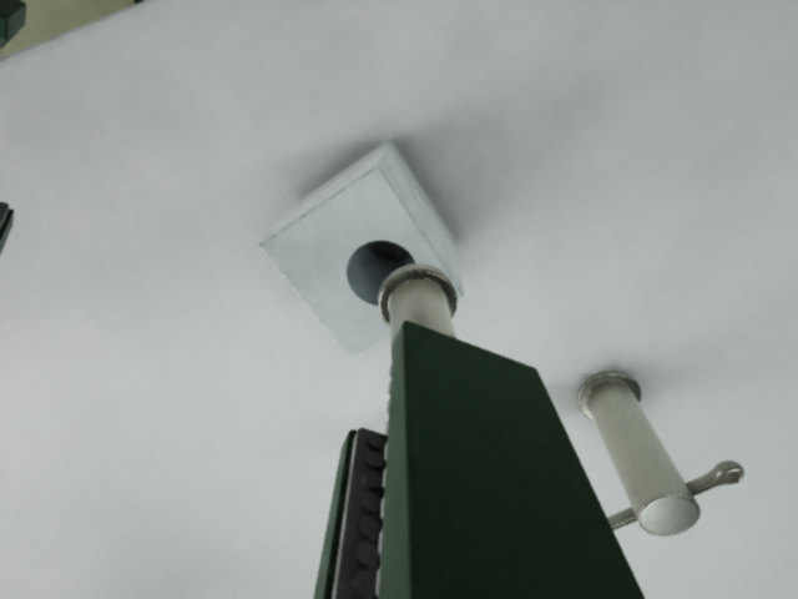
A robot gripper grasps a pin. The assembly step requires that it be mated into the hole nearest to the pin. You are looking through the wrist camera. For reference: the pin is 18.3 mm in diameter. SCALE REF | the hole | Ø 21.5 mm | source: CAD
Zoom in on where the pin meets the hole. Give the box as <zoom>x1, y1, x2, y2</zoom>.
<zoom>320, 180, 560, 420</zoom>
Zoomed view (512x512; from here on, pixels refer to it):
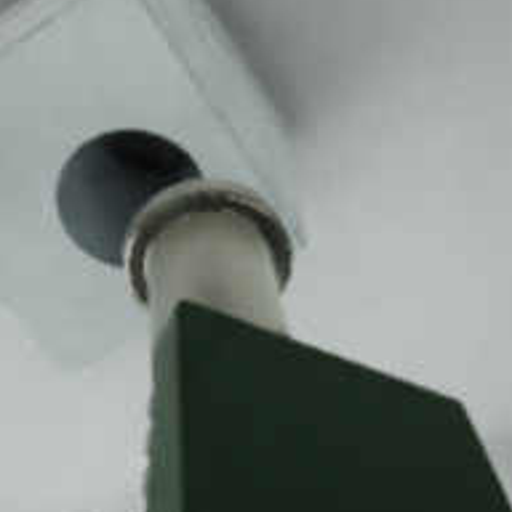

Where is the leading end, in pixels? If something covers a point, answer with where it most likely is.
(206, 250)

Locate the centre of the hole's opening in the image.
(131, 201)

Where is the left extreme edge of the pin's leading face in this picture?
(124, 242)

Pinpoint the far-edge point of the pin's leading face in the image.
(194, 319)

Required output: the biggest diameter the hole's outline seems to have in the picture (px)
153

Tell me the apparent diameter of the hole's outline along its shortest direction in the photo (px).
138

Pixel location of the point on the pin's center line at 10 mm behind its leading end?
(213, 298)

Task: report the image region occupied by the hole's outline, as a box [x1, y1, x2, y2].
[56, 129, 208, 269]

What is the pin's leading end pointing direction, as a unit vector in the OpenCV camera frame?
[-0.04, -0.50, 0.87]

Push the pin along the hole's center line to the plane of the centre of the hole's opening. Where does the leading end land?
(212, 150)

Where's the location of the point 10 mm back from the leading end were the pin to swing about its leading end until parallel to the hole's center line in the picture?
(203, 293)

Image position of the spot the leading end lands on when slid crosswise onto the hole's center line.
(107, 309)

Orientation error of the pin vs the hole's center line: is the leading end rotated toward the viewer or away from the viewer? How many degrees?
3 degrees toward

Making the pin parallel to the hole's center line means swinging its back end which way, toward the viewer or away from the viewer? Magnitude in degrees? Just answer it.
3 degrees toward

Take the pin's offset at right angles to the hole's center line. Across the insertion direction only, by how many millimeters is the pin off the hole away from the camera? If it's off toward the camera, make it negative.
-9 mm

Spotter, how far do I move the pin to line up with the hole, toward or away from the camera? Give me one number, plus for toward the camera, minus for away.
-9 mm

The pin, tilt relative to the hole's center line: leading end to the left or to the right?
Left

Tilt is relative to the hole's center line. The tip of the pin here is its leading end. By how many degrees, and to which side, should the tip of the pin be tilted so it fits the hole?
6° to the right
